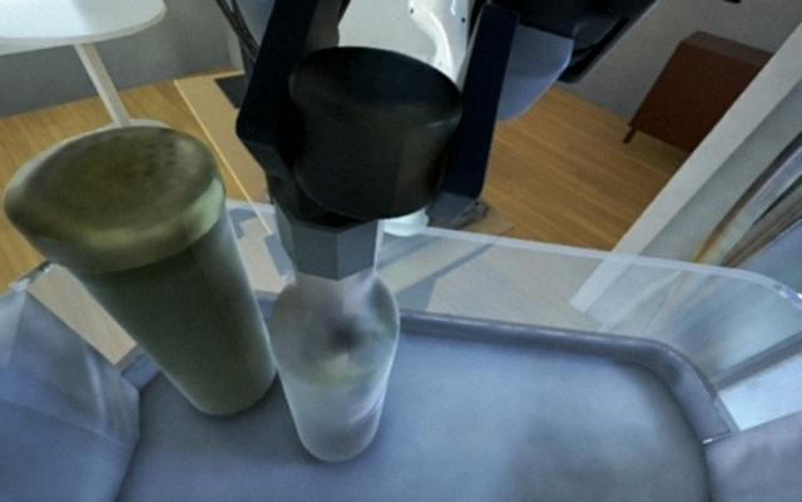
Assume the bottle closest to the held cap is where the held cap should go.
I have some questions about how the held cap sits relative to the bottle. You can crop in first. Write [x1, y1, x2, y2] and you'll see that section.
[250, 30, 540, 320]
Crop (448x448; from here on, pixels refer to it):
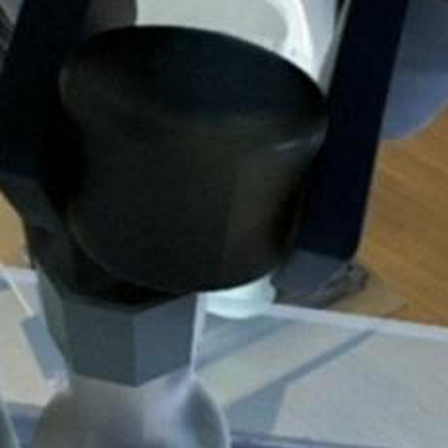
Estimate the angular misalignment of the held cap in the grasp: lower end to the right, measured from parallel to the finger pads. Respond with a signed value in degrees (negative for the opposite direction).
+1.2
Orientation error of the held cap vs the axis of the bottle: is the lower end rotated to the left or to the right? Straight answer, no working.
Left
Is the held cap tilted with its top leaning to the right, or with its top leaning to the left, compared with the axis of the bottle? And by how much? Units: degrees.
Right, 3.3 degrees
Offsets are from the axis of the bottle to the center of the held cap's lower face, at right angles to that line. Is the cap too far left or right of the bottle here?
right
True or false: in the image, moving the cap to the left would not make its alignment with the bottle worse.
True
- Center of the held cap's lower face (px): [183, 219]
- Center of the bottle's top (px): [126, 250]
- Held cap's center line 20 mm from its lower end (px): [204, 74]
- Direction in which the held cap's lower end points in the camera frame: [-0.18, 0.65, 0.74]
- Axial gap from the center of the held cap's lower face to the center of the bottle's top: 6.5 mm
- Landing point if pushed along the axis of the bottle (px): [181, 254]
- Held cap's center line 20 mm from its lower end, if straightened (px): [193, 73]
